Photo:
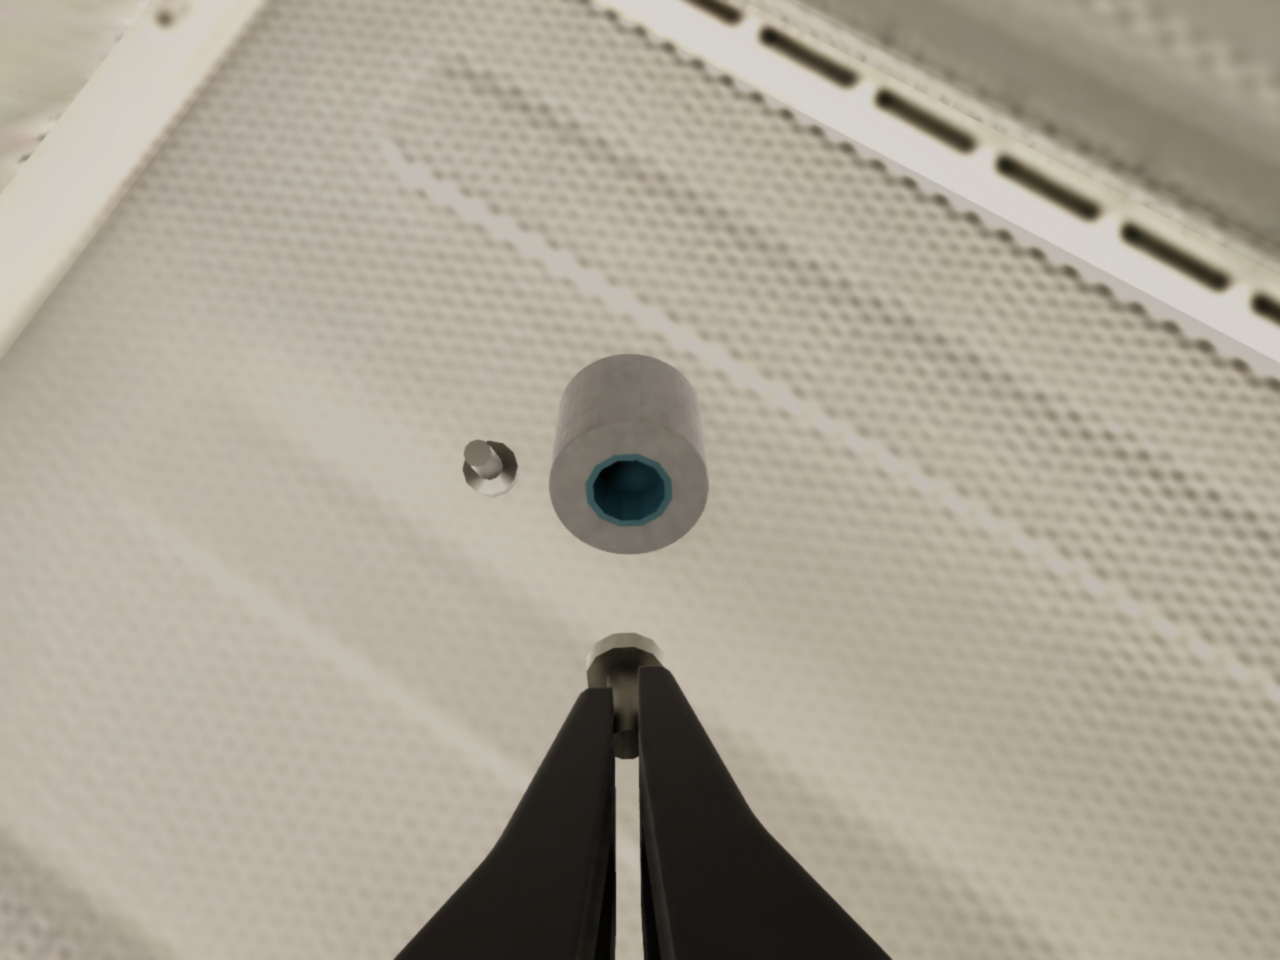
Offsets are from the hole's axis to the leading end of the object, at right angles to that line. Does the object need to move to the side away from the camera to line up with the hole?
No

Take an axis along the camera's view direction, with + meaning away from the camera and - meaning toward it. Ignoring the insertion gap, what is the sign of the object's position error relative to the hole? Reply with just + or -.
+

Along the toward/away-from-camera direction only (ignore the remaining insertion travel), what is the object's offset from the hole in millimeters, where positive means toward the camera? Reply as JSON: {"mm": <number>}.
{"mm": -2}
